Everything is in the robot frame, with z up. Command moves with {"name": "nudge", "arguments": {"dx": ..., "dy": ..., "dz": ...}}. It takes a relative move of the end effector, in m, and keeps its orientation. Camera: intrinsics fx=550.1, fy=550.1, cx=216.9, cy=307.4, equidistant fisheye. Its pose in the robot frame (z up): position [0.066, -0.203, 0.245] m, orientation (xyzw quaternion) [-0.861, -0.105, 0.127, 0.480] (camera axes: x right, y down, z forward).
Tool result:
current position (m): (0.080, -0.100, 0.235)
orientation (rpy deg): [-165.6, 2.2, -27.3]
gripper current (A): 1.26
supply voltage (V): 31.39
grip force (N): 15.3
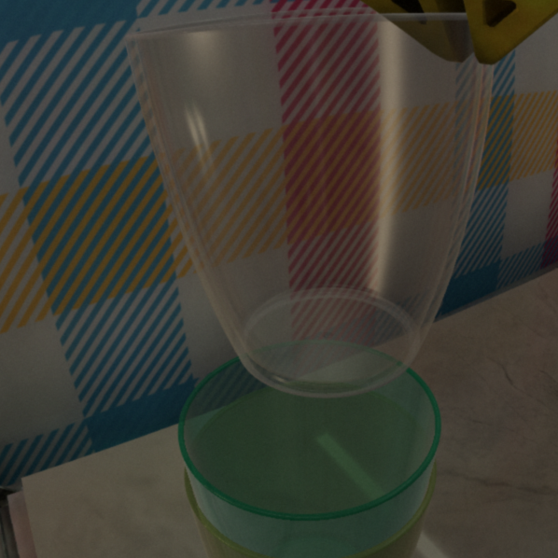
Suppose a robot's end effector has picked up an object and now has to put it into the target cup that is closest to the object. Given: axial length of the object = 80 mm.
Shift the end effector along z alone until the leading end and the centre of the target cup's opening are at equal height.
{"name": "nudge", "arguments": {"dx": 0.000, "dy": 0.000, "dz": -0.027}}
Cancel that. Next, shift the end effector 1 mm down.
{"name": "nudge", "arguments": {"dx": 0.000, "dy": 0.000, "dz": -0.001}}
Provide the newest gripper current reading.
1.26 A
